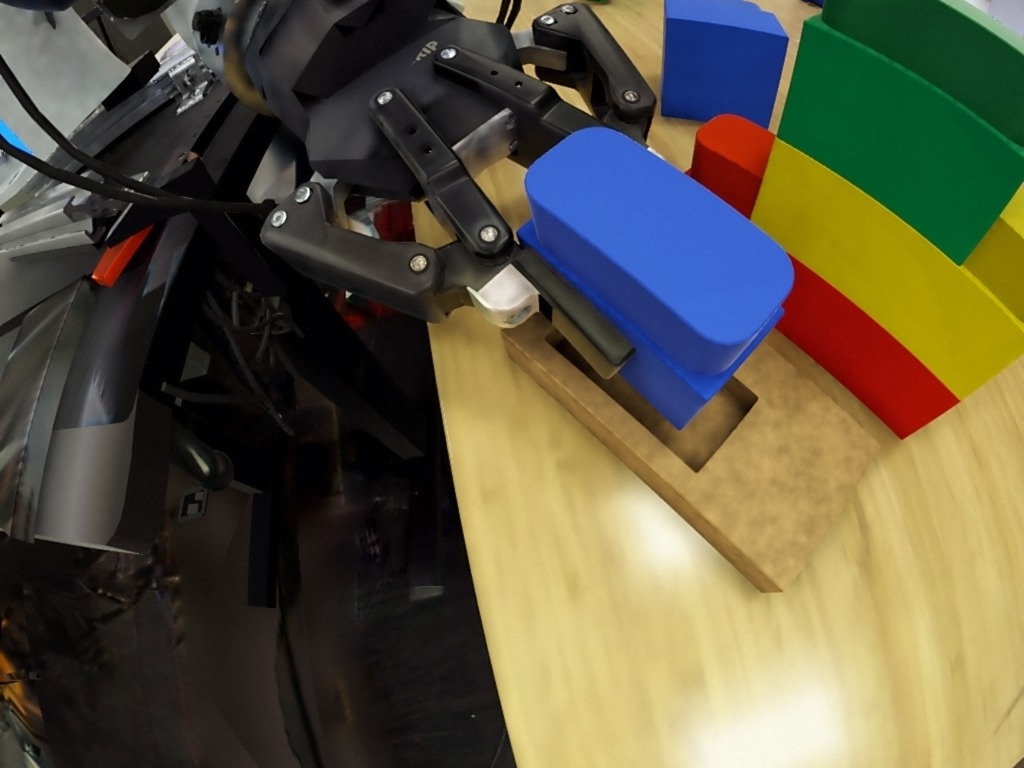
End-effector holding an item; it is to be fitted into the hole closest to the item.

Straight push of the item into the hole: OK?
Not yet. Swing the item's rear end 9 degrees further from the camera, pivoting on its lower end. Shift the item 6 mm to the right and 10 mm nearer to the camera. Then push it straight in.
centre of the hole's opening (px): (651, 367)
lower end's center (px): (639, 326)
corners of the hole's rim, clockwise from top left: (542, 338), (610, 279), (759, 397), (696, 474)
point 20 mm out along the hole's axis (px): (659, 334)
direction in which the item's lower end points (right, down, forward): [0.19, 0.27, 0.95]
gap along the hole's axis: 6 mm
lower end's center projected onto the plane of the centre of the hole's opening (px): (637, 336)
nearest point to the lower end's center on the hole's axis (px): (654, 358)
